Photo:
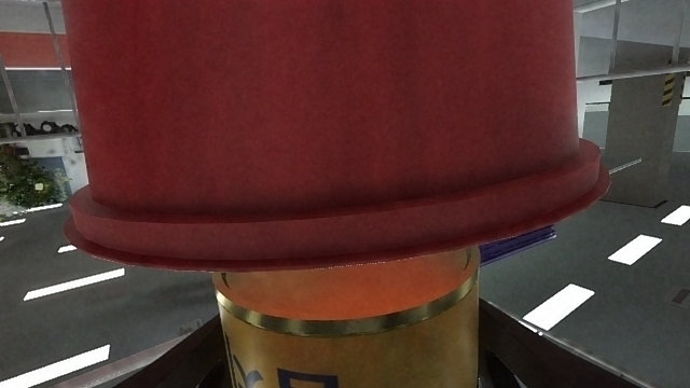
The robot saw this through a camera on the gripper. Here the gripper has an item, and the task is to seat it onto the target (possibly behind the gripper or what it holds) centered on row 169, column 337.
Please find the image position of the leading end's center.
(345, 245)
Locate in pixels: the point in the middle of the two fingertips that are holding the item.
(352, 317)
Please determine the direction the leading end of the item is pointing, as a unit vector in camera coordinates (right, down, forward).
[-0.08, -0.97, -0.21]
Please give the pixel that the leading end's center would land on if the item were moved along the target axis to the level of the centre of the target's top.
(337, 165)
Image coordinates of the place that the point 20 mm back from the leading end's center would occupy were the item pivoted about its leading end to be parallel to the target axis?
(350, 304)
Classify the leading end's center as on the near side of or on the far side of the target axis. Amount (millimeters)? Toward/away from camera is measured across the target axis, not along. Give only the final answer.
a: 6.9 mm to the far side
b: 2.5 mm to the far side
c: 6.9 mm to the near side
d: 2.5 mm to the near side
a
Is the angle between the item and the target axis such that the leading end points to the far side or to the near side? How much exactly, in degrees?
2 degrees to the far side
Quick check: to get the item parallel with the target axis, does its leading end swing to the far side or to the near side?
near side
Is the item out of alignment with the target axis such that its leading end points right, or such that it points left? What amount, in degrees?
1 degree right
